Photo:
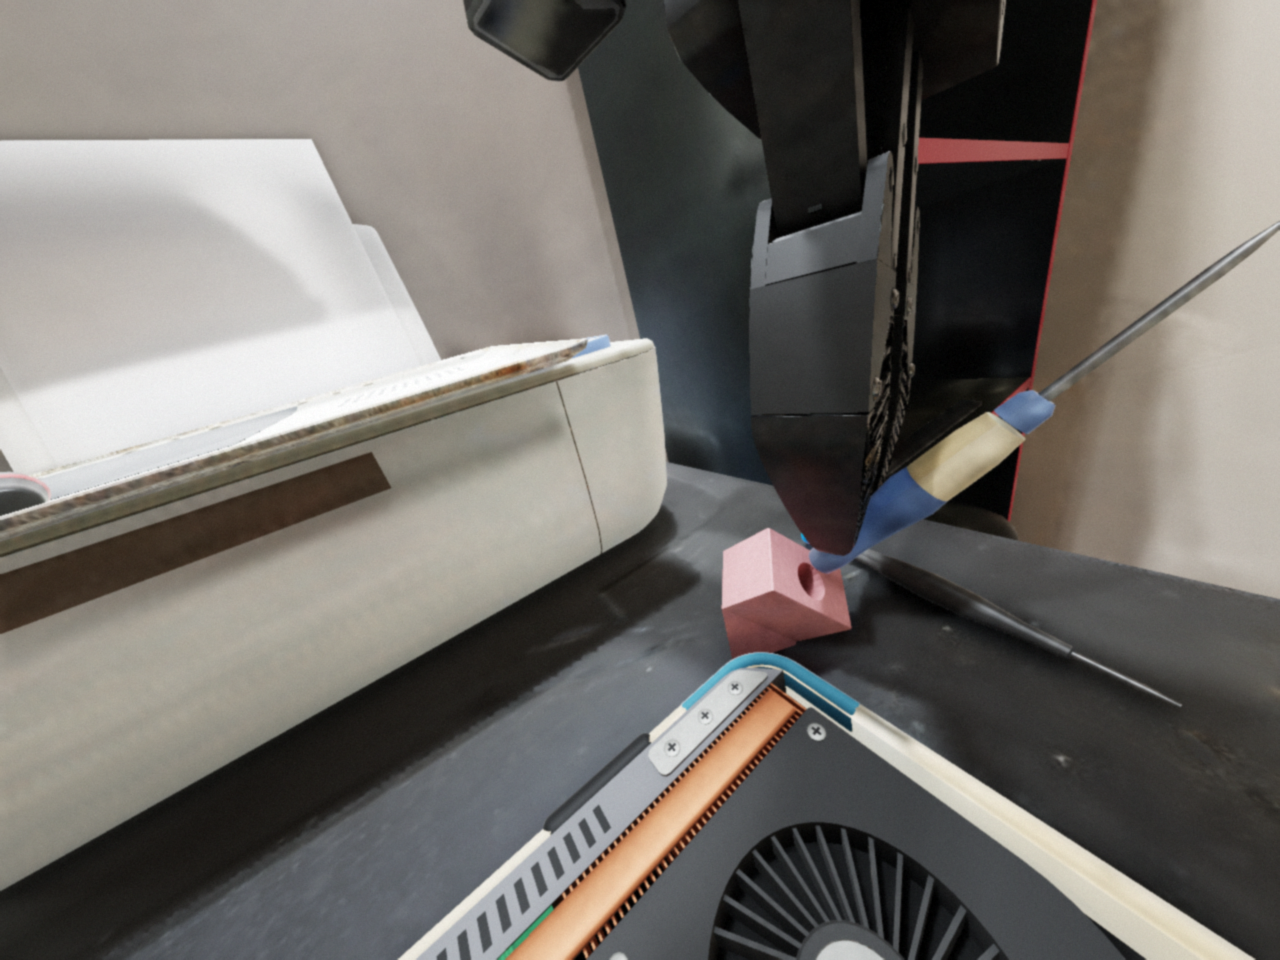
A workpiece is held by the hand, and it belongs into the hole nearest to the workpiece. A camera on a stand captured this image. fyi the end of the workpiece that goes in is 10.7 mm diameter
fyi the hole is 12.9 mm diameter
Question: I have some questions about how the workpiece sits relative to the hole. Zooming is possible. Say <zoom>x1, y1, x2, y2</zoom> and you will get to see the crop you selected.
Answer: <zoom>770, 500, 930, 660</zoom>
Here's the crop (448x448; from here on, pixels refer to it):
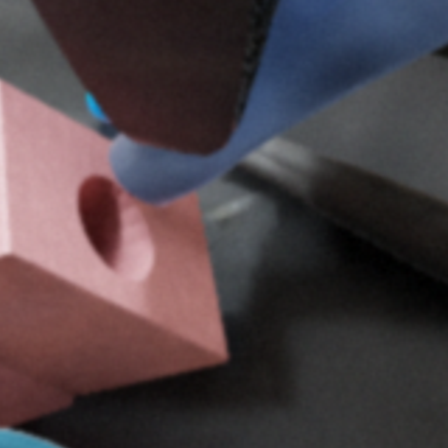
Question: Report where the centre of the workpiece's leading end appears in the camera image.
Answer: (128, 181)
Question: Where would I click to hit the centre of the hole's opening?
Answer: (115, 226)
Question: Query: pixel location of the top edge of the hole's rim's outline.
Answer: (90, 175)
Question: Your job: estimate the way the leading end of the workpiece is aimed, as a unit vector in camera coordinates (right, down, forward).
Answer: [-0.40, 0.65, 0.64]
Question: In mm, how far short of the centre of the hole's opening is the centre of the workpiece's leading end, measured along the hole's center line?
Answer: 2 mm
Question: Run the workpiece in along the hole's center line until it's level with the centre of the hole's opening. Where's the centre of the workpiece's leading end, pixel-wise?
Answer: (118, 185)
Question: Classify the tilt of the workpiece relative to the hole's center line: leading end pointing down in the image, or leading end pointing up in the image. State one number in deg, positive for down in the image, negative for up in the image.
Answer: 12
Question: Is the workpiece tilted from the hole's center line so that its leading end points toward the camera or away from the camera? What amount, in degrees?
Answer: Away, 3°
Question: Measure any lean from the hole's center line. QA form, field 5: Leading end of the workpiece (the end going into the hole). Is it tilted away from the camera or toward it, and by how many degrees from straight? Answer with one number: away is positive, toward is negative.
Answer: 3°
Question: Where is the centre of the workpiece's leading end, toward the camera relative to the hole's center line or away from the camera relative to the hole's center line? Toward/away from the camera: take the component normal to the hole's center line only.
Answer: Away
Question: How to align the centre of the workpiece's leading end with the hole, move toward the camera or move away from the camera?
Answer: Toward
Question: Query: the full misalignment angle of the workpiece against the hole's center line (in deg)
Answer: 12°
